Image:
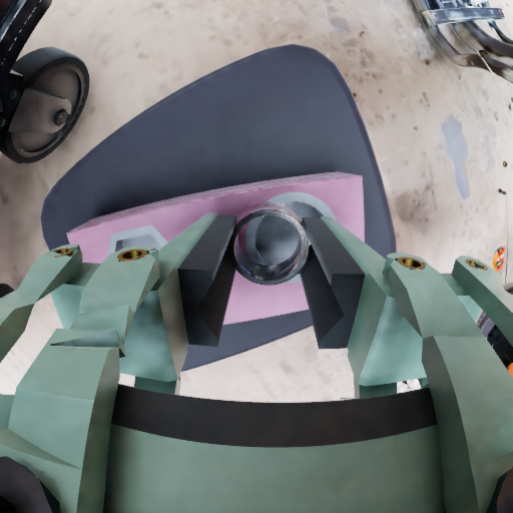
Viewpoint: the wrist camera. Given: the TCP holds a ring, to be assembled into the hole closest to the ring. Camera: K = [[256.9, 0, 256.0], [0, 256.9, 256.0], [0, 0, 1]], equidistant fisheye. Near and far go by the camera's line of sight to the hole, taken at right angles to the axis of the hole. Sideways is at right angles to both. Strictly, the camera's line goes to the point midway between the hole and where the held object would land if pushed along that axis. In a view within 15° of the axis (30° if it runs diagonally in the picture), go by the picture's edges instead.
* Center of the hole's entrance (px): [293, 239]
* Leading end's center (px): [268, 237]
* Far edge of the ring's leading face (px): [285, 265]
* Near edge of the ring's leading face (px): [249, 207]
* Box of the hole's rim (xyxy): [255, 201, 329, 275]
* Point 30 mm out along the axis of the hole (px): [314, 267]
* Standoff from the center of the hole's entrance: 3.8 mm
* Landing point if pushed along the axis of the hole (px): [267, 234]
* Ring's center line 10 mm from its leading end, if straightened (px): [272, 245]
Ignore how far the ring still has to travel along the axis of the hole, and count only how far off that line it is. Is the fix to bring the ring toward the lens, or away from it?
Away from the lens, 8.3 mm.
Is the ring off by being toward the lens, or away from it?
Toward the lens, 8.3 mm.
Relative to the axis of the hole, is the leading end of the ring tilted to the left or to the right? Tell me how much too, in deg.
7 degrees right
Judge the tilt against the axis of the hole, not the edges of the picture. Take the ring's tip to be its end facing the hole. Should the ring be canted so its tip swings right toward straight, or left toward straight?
Left
